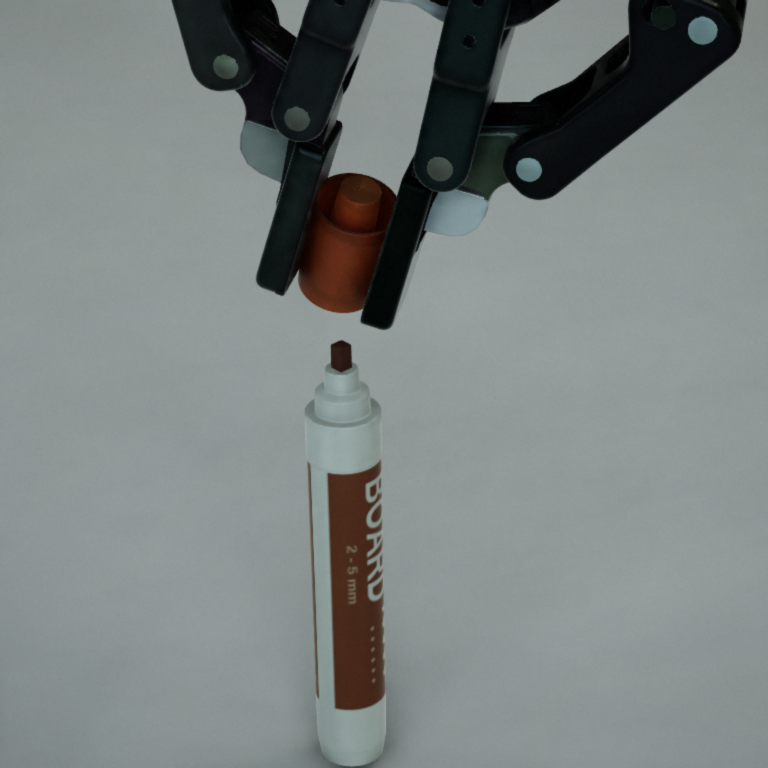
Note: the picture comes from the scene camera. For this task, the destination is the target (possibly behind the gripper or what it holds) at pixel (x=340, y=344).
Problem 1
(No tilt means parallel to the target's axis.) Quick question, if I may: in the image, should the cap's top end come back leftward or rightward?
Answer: It should come back 11° leftward.
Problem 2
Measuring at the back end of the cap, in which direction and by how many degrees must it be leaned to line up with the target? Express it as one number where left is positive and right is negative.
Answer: +11°
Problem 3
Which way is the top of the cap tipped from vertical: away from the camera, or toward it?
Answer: toward
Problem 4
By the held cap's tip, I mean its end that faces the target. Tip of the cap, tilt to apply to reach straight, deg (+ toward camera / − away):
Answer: 20°
